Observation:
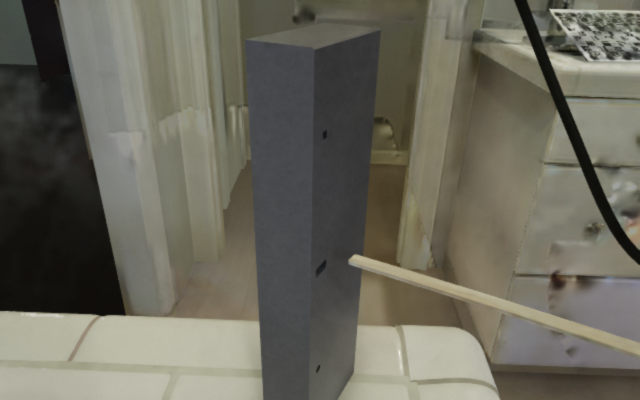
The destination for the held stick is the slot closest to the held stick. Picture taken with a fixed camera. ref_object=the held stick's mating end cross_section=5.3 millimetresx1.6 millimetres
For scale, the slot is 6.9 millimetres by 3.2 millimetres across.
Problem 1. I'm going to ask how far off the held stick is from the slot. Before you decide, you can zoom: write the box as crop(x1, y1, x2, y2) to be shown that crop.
crop(260, 170, 460, 370)
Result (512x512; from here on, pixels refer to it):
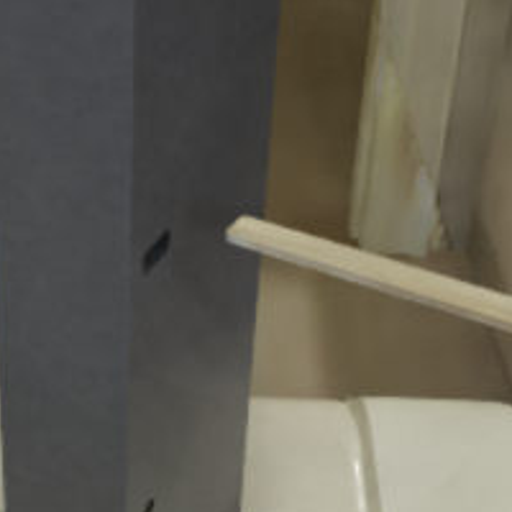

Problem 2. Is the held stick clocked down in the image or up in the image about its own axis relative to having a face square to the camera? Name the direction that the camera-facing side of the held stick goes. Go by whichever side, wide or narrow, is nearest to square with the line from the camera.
Down

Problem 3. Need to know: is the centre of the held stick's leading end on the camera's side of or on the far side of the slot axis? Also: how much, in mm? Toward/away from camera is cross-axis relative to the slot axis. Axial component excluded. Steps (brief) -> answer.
Leading end at [233, 227], slot at [156, 252]
Gap along the axis ≈ 10.9 mm
Pushed straight in, it lands at [149, 200]
Its miss has a component of 22.6 px towards the camera
Scale that way ≈ 3.17 px/mm
Offset = 22.6 / 3.17 = 7.1 mm
Answer: 7.1 mm to the camera's side

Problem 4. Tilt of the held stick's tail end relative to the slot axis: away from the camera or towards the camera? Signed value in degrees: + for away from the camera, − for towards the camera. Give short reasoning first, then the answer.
Leading end at [233, 227]
20 mm back along its center line: [403, 285]
If it were straight, that would be at [404, 282]
The difference has a component of 0.0 px towards the camera
At about 1.74 px/mm, that's 0.0 / 1.74 = 0.0 mm
Its tail end leans asin(0.0 / 20) = 0° that way
Answer: 0
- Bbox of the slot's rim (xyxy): [142, 229, 169, 276]
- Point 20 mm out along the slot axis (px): [309, 304]
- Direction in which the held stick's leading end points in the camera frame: [-0.87, -0.25, 0.41]
